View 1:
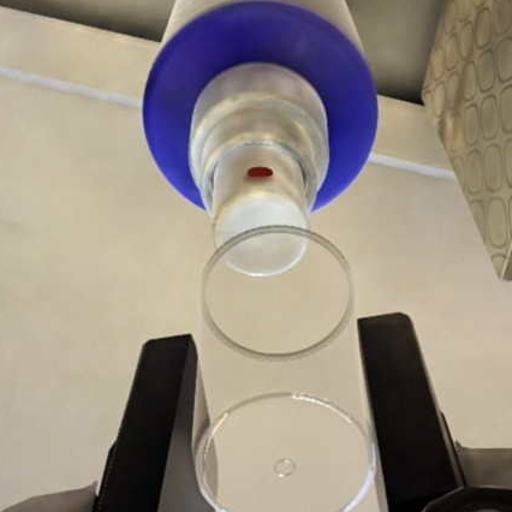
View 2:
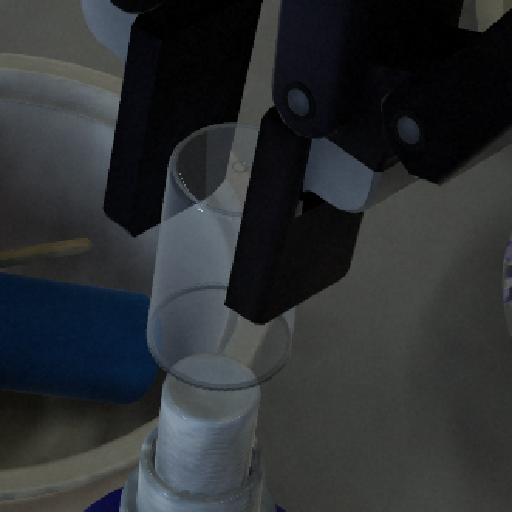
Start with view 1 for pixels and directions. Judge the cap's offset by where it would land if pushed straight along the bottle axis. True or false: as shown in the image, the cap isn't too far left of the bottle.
True

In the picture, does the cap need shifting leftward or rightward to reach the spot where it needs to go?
It needs shifting leftward.

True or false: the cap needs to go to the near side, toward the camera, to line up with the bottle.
True

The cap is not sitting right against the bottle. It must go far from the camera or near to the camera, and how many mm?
Near to the camera, by 2 mm.
